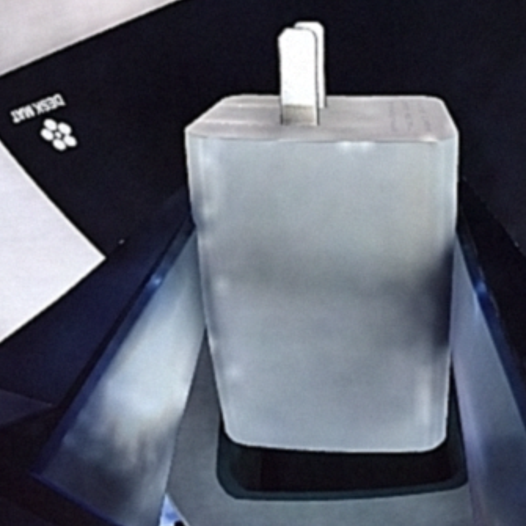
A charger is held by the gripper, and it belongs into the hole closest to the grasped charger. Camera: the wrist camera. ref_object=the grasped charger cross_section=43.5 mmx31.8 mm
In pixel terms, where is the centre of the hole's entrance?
(343, 415)
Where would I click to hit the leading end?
(338, 403)
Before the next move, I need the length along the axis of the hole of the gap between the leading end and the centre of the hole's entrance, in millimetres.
7.0 mm
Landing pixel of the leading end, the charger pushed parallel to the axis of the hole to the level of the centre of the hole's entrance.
(341, 414)
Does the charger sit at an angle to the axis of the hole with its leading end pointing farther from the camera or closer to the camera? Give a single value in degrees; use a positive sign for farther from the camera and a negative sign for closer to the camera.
-24
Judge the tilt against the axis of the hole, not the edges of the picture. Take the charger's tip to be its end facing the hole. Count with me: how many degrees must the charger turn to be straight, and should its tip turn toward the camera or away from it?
24 degrees, away from the camera.
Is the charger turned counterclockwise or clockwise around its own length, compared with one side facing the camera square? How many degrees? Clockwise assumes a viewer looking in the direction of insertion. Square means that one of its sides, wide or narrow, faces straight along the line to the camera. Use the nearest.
Clockwise, 6 degrees
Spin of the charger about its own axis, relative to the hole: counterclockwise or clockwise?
Clockwise
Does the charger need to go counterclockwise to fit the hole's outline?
Yes
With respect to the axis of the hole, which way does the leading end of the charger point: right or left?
Left
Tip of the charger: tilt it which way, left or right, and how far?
8° to the right
